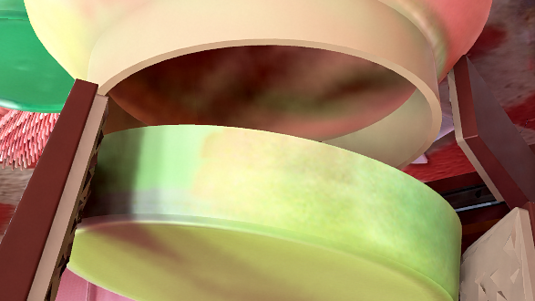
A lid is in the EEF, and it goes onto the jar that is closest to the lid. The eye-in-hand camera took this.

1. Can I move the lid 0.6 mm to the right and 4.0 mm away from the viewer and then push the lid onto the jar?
Not yet. That move goes the wrong way. Swing the lid's rear end 10° to the right, pivoting on its leading end. Move the lid 0.6 mm to the right and 4.0 mm toward the viewer. Then guide it straight on.
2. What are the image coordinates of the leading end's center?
[262, 215]
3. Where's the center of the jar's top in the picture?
[264, 137]
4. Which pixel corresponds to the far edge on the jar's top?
[265, 201]
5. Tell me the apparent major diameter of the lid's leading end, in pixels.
399 px
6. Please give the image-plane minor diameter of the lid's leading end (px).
135 px
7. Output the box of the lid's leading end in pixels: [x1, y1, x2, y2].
[66, 124, 461, 274]
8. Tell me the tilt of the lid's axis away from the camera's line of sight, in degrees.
71°
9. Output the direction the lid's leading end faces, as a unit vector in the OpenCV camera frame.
[0.14, -0.88, 0.46]
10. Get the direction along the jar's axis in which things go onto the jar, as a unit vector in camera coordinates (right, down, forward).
[-0.04, -0.88, 0.47]
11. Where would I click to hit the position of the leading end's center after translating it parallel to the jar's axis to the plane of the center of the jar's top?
[261, 144]
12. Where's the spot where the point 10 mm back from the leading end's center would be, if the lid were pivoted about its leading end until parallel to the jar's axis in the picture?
[263, 261]
